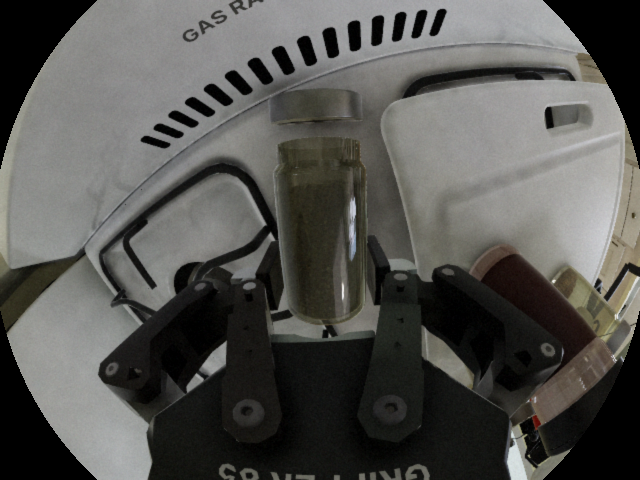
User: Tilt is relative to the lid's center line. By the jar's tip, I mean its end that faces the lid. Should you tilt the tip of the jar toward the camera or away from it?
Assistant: toward
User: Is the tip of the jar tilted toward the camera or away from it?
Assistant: away
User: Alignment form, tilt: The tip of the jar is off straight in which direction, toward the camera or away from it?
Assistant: The tip is off straight by 12° away from the camera.
